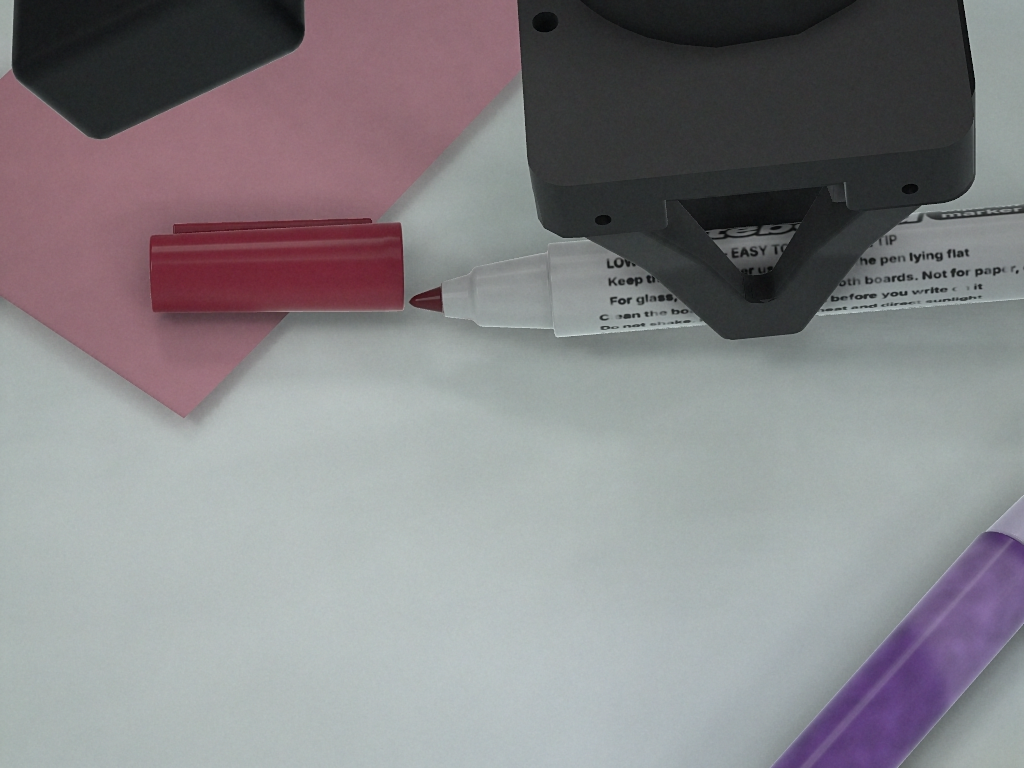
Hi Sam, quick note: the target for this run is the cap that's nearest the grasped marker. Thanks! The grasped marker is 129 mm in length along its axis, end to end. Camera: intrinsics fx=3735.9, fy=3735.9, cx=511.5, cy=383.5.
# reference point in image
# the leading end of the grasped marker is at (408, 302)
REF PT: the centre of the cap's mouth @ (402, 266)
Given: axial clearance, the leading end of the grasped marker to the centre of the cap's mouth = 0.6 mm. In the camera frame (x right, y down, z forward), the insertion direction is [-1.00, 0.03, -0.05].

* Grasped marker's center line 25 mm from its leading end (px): (551, 290)
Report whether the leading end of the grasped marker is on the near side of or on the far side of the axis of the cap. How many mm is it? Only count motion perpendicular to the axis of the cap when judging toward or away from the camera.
Can't tell exactly from this view: somewhere between 14.0 mm to the near side and 17.0 mm to the far side. A closer look or another angle would help.
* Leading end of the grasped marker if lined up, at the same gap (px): (406, 266)
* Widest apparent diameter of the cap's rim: 78 px
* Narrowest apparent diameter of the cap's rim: 2 px
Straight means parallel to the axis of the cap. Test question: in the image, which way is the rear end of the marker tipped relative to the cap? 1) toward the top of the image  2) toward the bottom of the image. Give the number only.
1
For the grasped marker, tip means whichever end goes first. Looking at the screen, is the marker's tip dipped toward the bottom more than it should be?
Yes
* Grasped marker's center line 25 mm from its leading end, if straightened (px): (551, 298)
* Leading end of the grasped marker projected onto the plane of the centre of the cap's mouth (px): (404, 302)
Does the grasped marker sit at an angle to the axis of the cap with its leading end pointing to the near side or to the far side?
Far side
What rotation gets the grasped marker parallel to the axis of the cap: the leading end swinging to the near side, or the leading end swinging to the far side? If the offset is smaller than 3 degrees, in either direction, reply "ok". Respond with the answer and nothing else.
Near side
